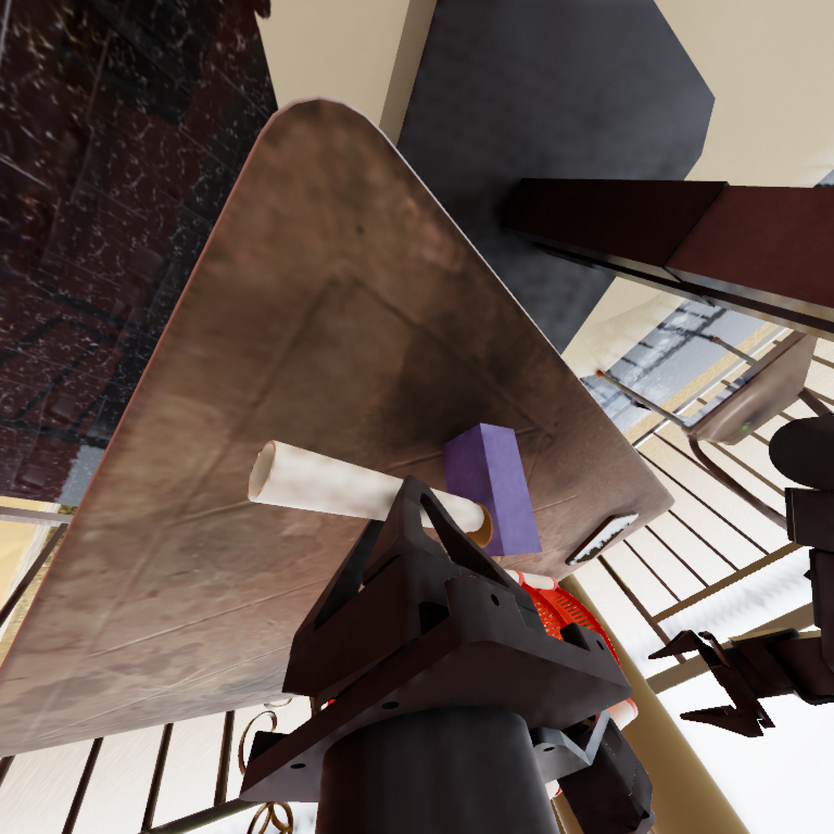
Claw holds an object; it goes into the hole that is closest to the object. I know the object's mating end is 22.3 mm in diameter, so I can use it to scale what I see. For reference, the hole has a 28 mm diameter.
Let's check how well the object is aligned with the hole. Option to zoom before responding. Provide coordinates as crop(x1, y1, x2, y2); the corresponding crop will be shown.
crop(370, 450, 510, 590)
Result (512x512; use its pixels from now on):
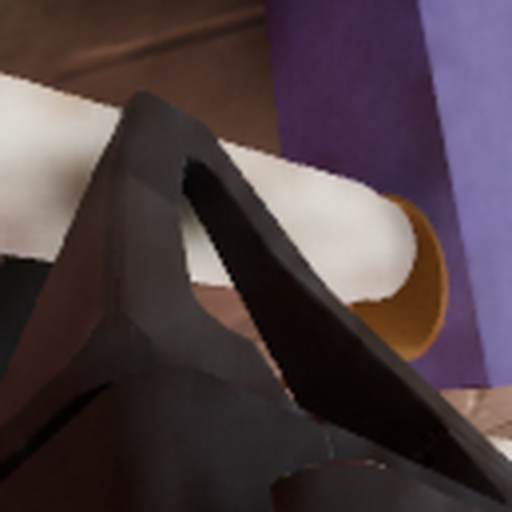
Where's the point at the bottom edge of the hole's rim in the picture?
(397, 353)
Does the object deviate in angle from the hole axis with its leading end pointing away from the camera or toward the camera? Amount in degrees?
Away, 16.2°
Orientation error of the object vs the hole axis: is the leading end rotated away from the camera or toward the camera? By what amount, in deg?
Away, 16.2°
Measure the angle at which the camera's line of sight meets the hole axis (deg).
48.9°
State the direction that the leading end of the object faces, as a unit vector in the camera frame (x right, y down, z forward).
[0.69, 0.35, 0.64]
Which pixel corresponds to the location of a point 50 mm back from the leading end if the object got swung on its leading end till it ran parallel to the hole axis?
(151, 251)
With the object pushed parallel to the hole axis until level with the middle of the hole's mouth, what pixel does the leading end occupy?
(392, 247)
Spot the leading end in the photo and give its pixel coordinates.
(375, 247)
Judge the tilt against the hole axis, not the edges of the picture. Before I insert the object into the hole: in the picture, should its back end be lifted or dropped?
Dropped
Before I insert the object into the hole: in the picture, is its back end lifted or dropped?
Lifted
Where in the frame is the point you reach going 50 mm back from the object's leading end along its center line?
(204, 209)
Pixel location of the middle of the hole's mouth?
(391, 275)
